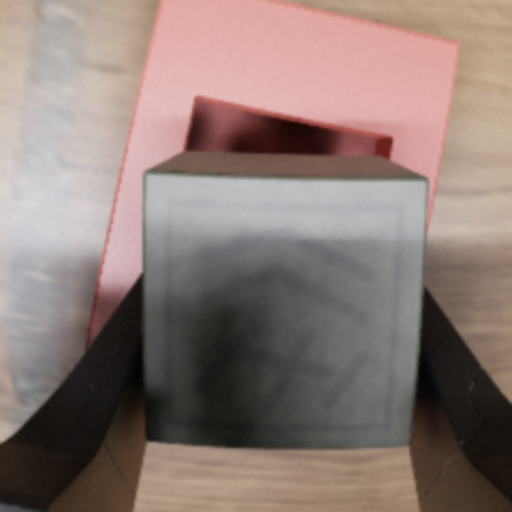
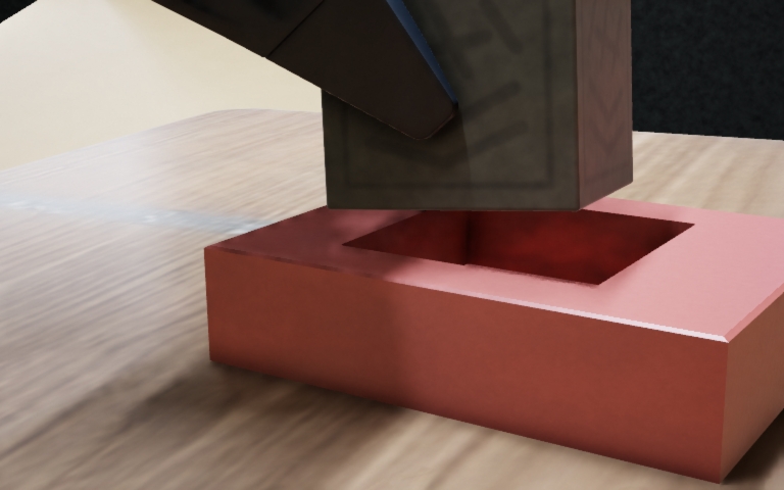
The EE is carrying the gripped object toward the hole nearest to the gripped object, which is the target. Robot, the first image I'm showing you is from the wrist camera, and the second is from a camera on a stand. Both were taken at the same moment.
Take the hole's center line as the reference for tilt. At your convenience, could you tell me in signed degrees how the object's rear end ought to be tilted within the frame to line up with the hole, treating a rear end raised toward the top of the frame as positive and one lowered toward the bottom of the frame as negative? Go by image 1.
+4°
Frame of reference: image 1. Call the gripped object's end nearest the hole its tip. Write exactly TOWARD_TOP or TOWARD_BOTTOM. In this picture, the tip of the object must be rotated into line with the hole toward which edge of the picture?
TOWARD_BOTTOM
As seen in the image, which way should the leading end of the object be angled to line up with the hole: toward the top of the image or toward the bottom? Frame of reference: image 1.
bottom
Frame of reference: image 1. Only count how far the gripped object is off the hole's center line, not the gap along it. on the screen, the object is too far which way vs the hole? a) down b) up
a
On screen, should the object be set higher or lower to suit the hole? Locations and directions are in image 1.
higher
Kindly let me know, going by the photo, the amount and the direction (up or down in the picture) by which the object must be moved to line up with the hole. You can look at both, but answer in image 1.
Up, 8.3 mm
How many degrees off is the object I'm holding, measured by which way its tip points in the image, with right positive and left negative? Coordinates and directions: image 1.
6°
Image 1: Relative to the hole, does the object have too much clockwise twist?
No.
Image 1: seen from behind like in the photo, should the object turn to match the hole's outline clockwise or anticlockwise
clockwise
